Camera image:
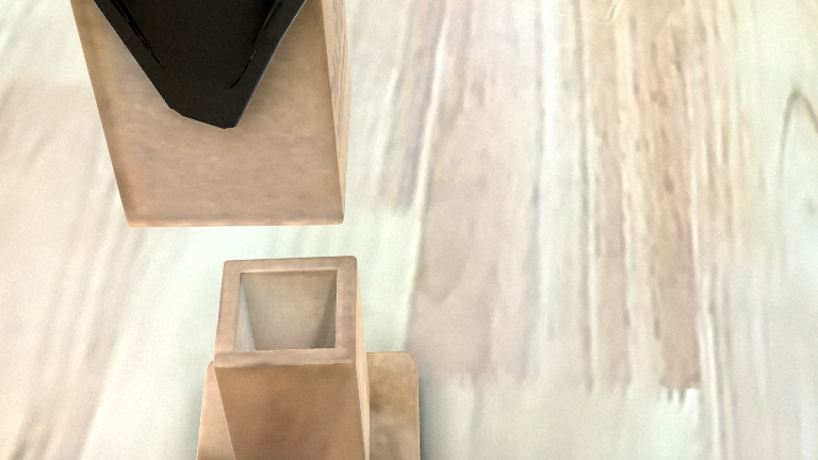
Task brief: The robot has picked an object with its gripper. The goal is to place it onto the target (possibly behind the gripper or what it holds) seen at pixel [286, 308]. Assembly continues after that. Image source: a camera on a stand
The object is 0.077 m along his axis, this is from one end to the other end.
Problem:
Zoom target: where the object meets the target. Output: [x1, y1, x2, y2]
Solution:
[0, 0, 460, 460]
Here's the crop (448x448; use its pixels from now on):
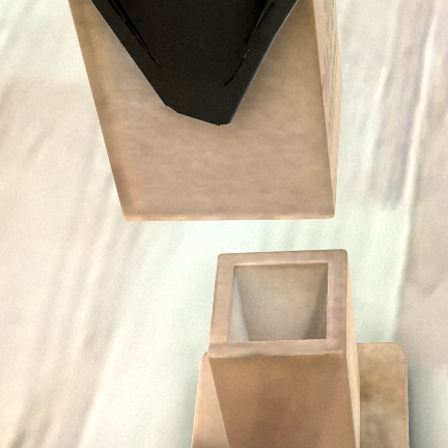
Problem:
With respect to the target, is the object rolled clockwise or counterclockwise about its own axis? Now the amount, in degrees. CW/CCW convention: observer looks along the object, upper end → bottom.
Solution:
Clockwise, 1°
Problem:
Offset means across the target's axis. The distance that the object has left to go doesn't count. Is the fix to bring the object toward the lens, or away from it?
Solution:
Toward the lens, 16 mm.
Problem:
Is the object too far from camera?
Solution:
Yes
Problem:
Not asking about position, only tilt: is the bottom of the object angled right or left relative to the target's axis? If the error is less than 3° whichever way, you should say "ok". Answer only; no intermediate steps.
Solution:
ok
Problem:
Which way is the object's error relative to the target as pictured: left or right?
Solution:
Left
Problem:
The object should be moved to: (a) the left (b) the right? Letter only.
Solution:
b
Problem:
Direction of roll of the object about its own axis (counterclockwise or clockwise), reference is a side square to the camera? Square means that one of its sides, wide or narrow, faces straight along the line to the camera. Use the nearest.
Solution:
Clockwise
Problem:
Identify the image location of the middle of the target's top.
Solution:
(279, 300)
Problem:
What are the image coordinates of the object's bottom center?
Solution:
(238, 150)
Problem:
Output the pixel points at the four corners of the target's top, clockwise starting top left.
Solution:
(216, 251), (348, 246), (346, 354), (204, 359)
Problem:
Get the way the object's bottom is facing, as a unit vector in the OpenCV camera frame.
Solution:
[0.03, 0.69, 0.73]
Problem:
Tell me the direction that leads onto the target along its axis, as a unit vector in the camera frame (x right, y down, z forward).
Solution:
[0.04, 0.68, 0.73]
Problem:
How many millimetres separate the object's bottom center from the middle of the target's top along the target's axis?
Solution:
34 mm
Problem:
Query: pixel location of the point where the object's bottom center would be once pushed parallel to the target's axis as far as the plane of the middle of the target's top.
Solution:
(256, 253)
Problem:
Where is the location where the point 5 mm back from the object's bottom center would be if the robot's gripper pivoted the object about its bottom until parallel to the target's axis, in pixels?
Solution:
(235, 133)
